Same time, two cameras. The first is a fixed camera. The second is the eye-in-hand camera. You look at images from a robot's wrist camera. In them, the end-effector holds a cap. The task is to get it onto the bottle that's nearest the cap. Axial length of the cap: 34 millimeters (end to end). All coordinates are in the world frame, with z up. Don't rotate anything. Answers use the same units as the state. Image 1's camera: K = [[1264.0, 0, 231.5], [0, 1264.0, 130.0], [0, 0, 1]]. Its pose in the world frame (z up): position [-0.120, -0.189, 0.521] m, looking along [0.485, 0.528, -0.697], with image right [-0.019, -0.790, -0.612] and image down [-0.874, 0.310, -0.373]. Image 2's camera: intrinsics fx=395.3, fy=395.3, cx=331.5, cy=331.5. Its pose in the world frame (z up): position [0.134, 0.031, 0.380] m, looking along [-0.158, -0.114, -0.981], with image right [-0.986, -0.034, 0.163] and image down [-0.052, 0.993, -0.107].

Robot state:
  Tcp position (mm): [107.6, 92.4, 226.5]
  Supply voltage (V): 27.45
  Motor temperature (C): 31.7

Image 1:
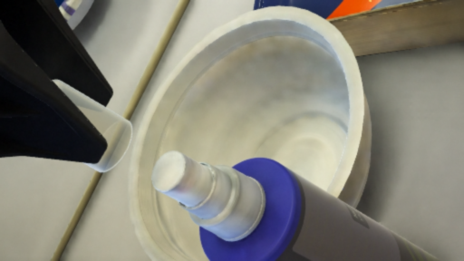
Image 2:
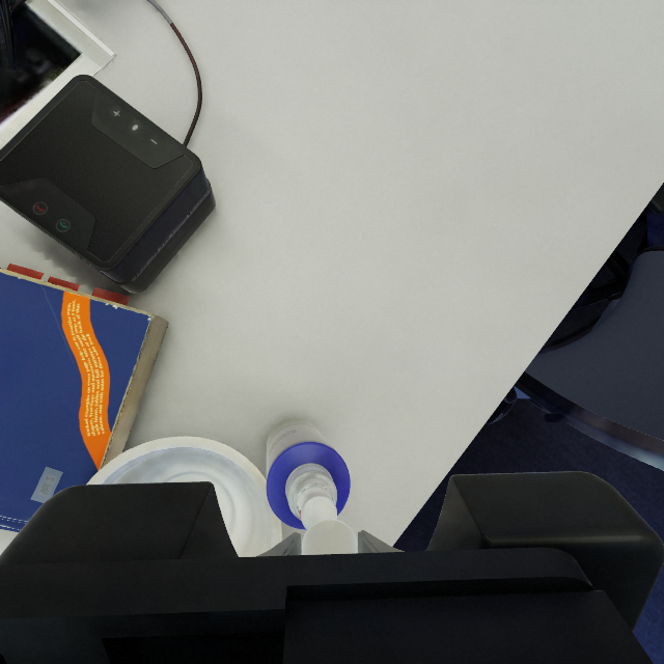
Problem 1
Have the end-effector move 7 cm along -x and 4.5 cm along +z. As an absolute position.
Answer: [37.6, 92.4, 271.5]
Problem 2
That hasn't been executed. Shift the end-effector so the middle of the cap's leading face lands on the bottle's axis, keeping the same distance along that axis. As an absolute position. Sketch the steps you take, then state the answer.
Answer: Now at [107.6, 92.4, 226.5]
Move by [0.4, -2.1, 0.0]
x: 107.6 + 0.4 = 108.0
y: 92.4 - 2.1 = 90.3
z: 226.5 + 0.0 = 226.5
Answer: [108.0, 90.3, 226.5]
